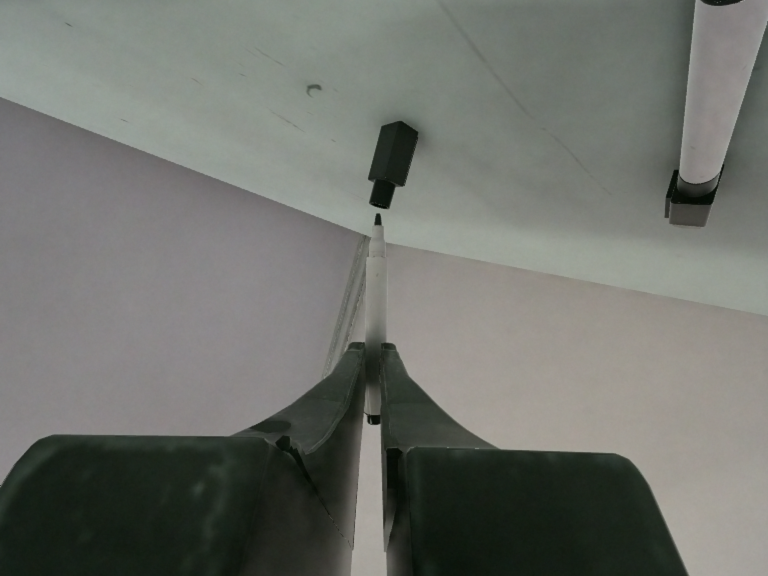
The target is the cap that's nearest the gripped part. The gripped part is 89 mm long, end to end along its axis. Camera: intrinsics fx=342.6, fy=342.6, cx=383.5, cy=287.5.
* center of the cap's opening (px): [379, 206]
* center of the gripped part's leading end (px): [378, 213]
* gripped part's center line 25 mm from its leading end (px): [377, 273]
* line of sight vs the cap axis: 80°
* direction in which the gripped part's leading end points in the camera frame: [0.02, -1.00, -0.06]
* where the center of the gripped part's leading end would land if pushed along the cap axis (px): [380, 205]
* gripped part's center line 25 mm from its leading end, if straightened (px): [362, 271]

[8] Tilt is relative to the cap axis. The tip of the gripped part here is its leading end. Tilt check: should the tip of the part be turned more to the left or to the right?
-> right

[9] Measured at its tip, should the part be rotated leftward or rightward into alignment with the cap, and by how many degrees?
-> Rightward, 14°

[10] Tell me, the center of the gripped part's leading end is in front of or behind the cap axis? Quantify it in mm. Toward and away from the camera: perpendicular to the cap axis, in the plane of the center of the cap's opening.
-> Can't tell exactly from this view: somewhere between 8.0 mm in front and 3.0 mm behind. A closer look or another angle would help.

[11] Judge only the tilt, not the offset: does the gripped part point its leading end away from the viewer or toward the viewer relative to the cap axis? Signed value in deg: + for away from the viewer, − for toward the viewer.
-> 0
